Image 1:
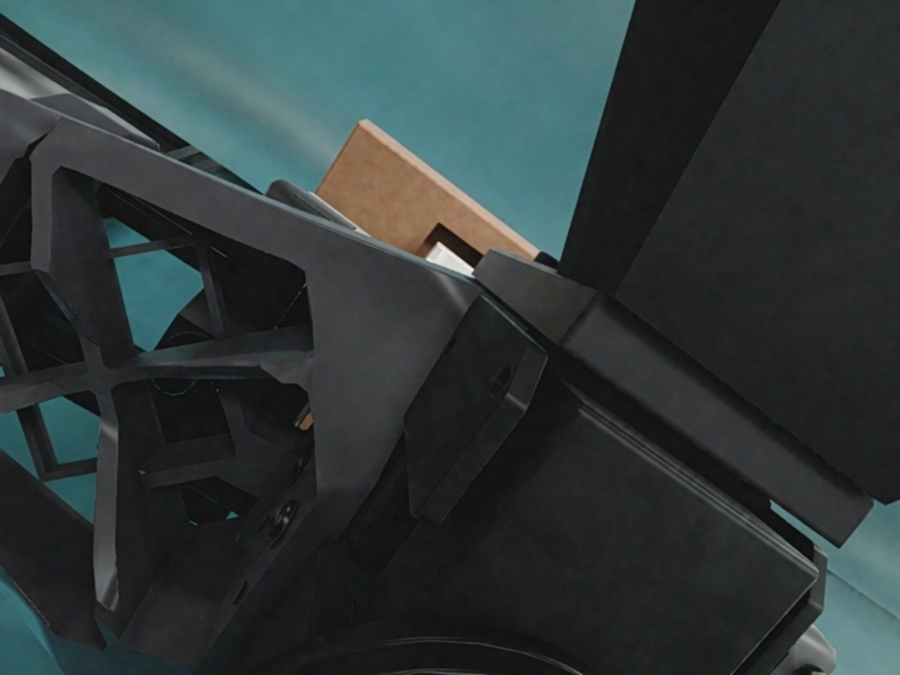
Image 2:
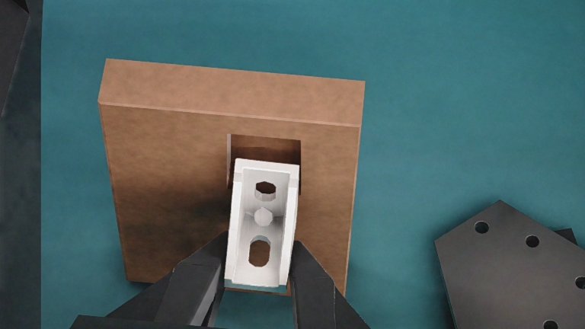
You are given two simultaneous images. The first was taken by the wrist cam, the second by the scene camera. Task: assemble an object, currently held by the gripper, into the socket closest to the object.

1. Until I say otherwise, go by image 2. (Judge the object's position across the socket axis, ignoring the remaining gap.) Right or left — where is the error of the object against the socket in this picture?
Right

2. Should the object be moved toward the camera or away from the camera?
toward the camera

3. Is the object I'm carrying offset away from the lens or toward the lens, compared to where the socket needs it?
It's offset away from the lens.

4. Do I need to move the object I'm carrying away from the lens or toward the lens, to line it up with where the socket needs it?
I need to move it toward the lens.

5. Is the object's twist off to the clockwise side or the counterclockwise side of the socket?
clockwise

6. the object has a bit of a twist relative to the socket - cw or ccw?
cw

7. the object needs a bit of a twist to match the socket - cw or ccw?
ccw
